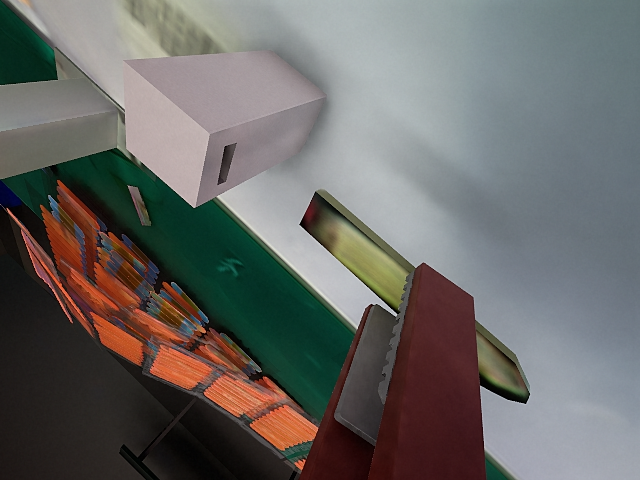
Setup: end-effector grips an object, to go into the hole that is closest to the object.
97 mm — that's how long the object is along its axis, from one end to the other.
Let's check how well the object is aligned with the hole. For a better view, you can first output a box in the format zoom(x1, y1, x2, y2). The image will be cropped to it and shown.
zoom(170, 10, 460, 300)
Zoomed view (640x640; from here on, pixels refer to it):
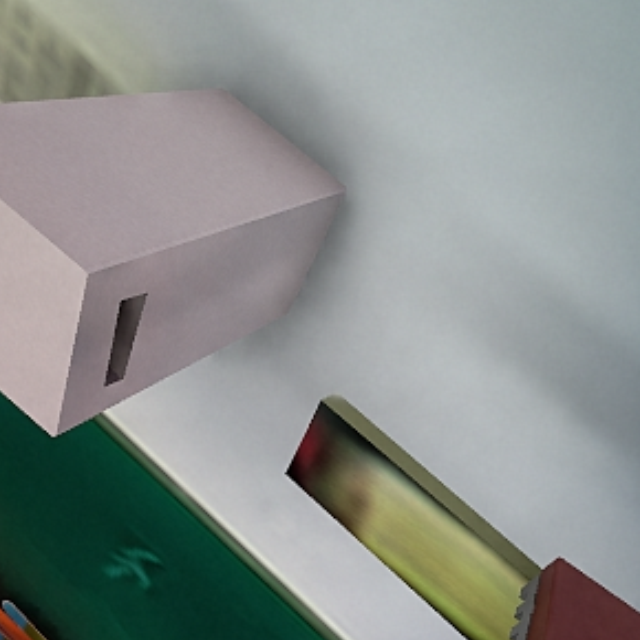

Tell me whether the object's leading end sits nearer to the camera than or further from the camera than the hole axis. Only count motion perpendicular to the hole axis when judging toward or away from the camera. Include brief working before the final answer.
Leading end at (305, 433), hole at (122, 343)
Gap along the axis ≈ 34.6 mm
Pushed straight in, it lands at (147, 300)
Its miss has a component of 8.3 px nearer to the camera
Scale that way ≈ 2.9 px/mm
Offset = 8.3 / 2.9 = 2.9 mm
Answer: nearer
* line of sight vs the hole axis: 64 deg
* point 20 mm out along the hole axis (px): (209, 418)
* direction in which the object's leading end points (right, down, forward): [-0.74, -0.66, 0.10]
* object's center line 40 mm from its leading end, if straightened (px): (498, 596)
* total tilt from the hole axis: 2 deg
